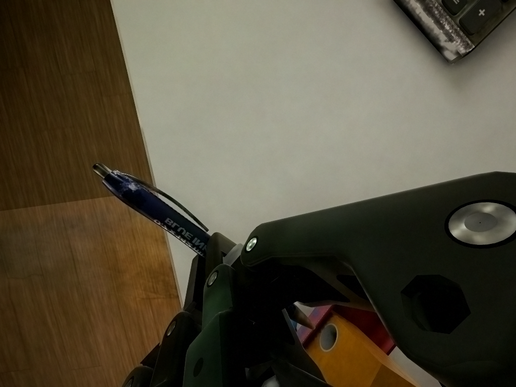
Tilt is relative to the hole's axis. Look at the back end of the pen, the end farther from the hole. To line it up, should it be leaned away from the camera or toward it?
Away

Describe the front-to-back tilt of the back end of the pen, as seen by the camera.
Leaning toward the camera

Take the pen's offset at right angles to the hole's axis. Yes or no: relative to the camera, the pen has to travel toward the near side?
Yes
